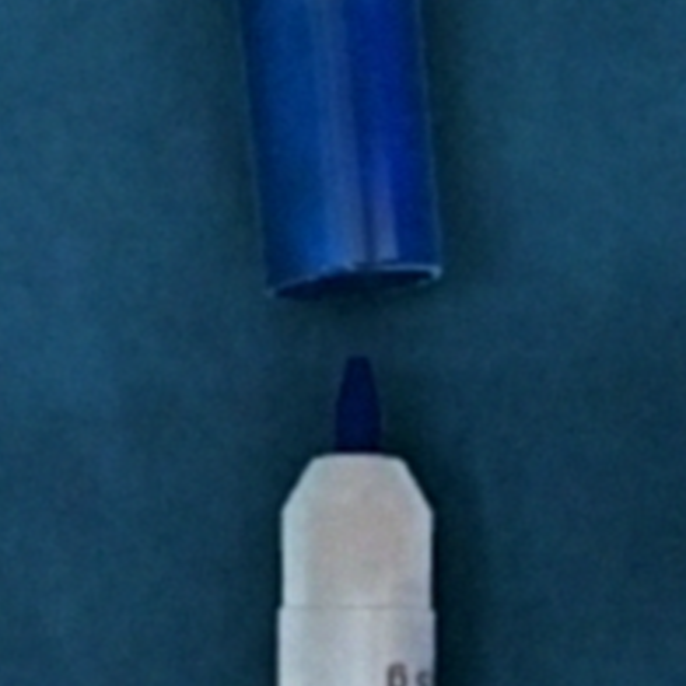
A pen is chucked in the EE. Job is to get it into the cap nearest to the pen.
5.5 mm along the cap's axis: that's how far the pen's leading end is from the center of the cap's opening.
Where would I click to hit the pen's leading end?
(358, 359)
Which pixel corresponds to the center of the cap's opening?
(353, 284)
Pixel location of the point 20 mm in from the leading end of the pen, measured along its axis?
(356, 609)
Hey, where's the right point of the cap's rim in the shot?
(434, 274)
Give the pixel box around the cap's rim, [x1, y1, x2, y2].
[273, 268, 434, 299]
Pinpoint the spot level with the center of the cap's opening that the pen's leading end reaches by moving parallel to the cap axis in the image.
(351, 284)
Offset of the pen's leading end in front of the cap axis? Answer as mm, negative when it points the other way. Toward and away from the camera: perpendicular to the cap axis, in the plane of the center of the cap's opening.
0.1
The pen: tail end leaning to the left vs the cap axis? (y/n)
Yes
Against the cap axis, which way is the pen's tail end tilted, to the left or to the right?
Left
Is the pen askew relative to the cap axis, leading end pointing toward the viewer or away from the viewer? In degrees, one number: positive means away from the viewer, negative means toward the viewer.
7
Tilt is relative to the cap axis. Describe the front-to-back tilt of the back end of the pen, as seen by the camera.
Leaning toward the camera
